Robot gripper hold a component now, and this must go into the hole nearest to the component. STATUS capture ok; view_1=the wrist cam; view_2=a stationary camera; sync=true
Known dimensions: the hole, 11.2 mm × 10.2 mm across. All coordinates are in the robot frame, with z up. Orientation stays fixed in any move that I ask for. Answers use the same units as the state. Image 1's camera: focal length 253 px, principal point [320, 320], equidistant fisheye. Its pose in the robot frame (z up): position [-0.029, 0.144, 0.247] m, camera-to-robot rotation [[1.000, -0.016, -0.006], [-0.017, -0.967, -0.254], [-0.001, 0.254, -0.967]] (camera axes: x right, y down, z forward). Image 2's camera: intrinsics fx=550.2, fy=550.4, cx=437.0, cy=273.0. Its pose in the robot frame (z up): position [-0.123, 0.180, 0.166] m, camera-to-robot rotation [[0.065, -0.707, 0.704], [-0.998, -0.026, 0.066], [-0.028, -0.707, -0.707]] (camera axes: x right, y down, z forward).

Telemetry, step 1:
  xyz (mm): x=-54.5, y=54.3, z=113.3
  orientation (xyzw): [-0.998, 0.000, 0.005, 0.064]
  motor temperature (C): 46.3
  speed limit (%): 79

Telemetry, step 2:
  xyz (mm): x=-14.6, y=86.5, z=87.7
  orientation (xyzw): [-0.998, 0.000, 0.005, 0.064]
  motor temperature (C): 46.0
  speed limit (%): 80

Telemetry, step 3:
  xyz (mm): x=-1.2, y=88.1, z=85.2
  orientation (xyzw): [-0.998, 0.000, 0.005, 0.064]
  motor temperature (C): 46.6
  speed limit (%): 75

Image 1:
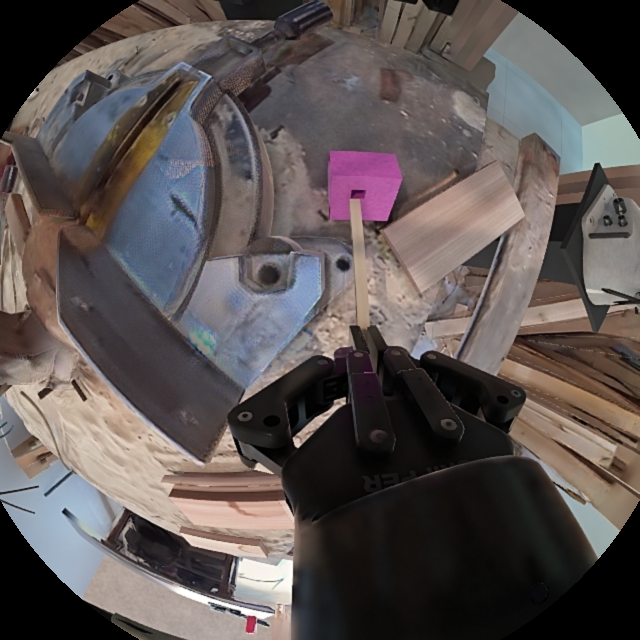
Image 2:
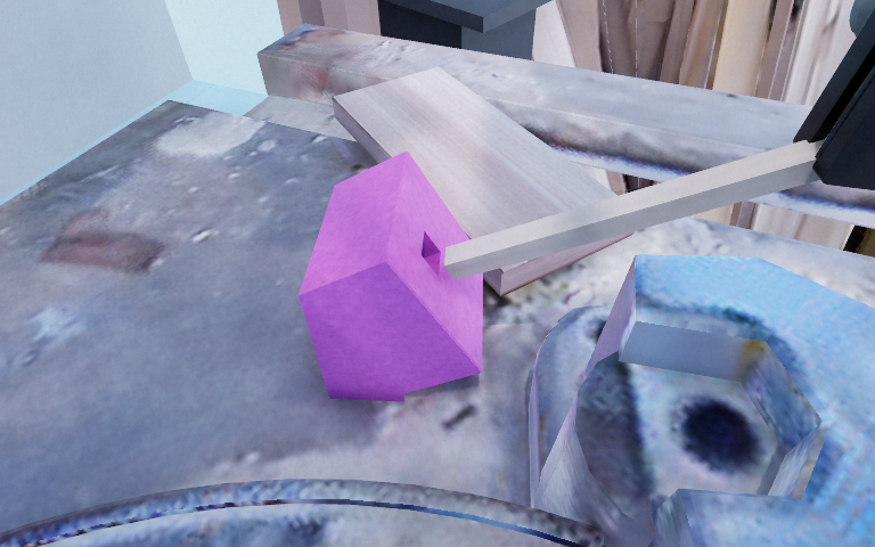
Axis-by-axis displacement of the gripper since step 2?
x=13.4, y=1.6, z=-2.5
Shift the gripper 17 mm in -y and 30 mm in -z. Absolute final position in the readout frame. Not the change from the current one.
x=-1.2, y=71.1, z=55.2
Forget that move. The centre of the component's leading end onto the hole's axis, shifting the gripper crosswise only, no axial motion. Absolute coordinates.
x=1.9, y=90.0, z=88.6
